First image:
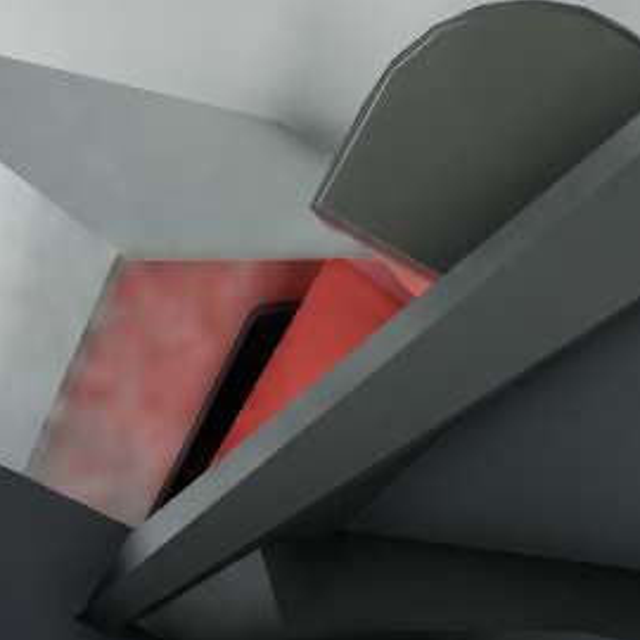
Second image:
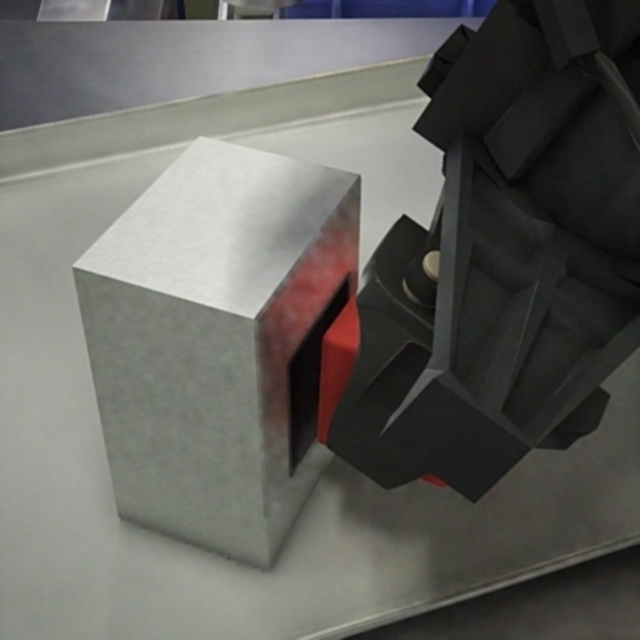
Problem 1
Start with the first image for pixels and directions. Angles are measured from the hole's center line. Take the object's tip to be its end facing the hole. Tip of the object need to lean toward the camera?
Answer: No
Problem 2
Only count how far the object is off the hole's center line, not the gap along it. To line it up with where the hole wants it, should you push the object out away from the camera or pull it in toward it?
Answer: Push out
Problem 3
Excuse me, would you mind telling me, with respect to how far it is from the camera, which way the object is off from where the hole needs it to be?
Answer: Too near the camera
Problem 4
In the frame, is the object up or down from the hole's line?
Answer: It's up from the line in the frame.
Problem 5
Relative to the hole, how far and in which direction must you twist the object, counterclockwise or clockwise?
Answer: Twist it 2° counterclockwise.
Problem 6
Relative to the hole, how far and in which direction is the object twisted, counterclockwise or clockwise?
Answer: It's twisted 2° clockwise.
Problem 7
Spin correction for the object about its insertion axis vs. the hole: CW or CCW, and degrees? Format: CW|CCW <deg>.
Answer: CCW 2
